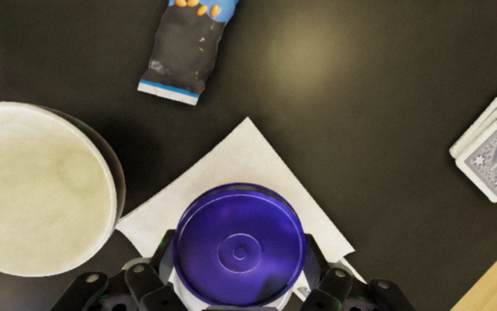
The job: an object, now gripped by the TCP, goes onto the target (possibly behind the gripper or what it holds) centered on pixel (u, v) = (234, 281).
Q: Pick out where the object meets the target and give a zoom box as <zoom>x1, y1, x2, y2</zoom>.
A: <zoom>70, 1, 380, 311</zoom>
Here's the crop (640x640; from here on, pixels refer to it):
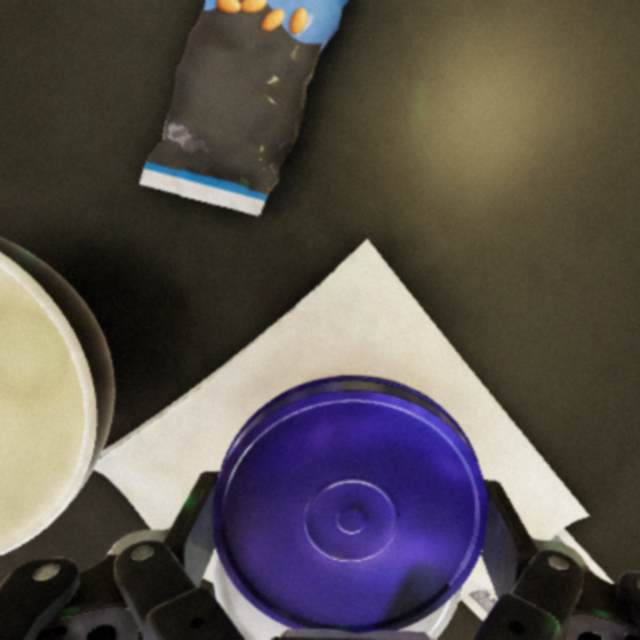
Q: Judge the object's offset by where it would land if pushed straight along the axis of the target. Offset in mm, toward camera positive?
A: 31 mm
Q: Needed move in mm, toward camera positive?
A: -31 mm
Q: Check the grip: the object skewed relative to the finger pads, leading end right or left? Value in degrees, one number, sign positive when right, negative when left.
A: 0
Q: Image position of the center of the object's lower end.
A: [351, 500]
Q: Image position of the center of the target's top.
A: [340, 579]
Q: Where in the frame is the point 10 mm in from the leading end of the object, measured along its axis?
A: [351, 518]
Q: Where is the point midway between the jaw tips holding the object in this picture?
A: [351, 480]
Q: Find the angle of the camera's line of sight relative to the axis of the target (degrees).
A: 40 degrees
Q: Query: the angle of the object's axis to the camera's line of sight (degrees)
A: 32 degrees
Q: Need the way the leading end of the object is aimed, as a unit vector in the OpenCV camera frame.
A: [-0.04, -0.20, 0.98]
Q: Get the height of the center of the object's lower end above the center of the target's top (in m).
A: 0.001 m
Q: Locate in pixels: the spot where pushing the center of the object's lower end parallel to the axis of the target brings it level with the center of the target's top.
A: [351, 498]
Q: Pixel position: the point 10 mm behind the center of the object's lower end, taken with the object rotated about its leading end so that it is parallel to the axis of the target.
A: [351, 518]
